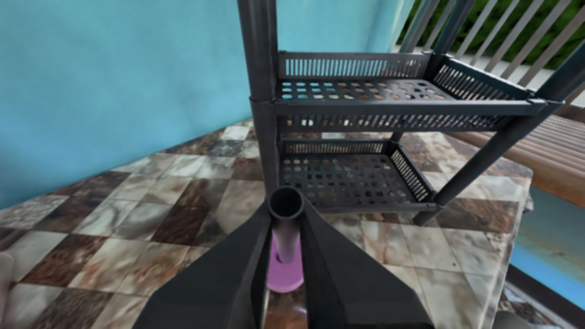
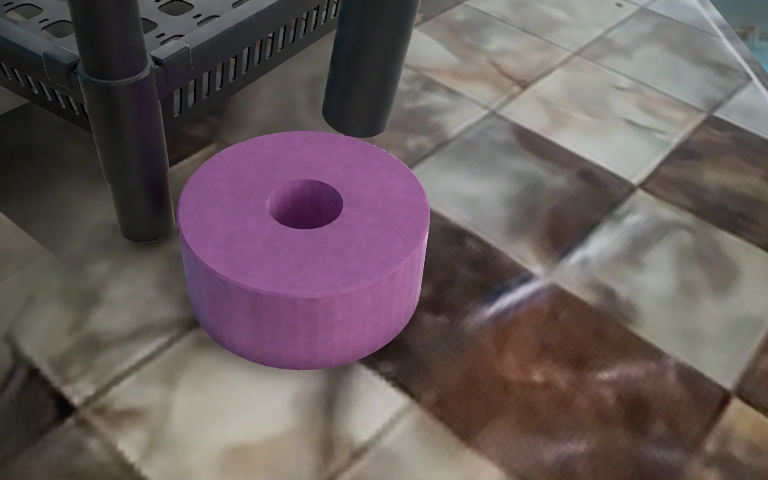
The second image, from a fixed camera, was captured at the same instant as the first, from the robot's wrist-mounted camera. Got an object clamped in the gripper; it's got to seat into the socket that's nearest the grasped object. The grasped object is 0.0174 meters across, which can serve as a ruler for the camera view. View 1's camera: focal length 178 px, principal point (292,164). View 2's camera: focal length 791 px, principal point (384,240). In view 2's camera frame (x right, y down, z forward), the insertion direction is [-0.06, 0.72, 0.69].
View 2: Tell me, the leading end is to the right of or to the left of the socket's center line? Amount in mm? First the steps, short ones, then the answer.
Leading end at (355,114), socket at (305,203)
Gap along the axis ≈ 33.6 mm
Pushed straight in, it lands at (351,212)
Its miss has a component of 46.5 px right
Scale that way ≈ 3.48 px/mm
Offset = 46.5 / 3.48 = 13.4 mm
=> Right, 13.4 mm

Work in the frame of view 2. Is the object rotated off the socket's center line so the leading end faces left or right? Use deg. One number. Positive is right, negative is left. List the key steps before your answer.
Leading end at (355,114)
20 mm back along its center line: (369,50)
If it were straight, that would be at (358,45)
The difference has a component of 11.0 px right
At about 4.17 px/mm, that's 11.0 / 4.17 = 2.6 mm
Its back end leans asin(2.6 / 20) = 7° that way, so its leading end points left
=> -7

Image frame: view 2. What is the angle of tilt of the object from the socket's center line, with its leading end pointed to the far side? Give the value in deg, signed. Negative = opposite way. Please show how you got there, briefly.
Leading end at (355,114)
20 mm back along its center line: (369,50)
If it were straight, that would be at (358,45)
The difference has a component of 4.2 px to the near side
At about 2.14 px/mm, that's 4.2 / 2.14 = 2.0 mm
Its back end leans asin(2.0 / 20) = 6° that way, so its leading end points to the far side
=> 6

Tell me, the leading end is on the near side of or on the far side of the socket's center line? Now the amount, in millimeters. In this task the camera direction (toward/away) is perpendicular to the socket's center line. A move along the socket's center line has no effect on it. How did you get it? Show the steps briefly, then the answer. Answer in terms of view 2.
View 2: leading end at (355,114), socket at (305,203)
View 1: leading end at (287,255), socket at (283,253)
Let g be the gap along the axis, d the offset away from view 2's camera, and s the offset to the right in view 2
s ≈ 13.3 mm
In view 2 it looks 22.8 mm out along the axis: 0.76 g + 0.65 d - 0.03 s = 22.8
In view 1 it looks 4.2 mm across the axis (right is positive): 0.84 d + 0.54 s = 4.2
Solving: g = 33.6 mm, d = -3.6 mm
=> Near side, 3.6 mm

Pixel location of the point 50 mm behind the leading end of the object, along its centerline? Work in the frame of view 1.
(286,244)

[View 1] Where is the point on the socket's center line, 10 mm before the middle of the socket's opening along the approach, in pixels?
(283,251)

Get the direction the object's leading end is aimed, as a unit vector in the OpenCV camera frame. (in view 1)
[-0.02, 0.59, 0.81]

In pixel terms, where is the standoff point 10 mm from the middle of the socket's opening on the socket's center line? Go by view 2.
(304,176)

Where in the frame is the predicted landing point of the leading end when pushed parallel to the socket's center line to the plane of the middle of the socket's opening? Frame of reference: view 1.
(287,264)
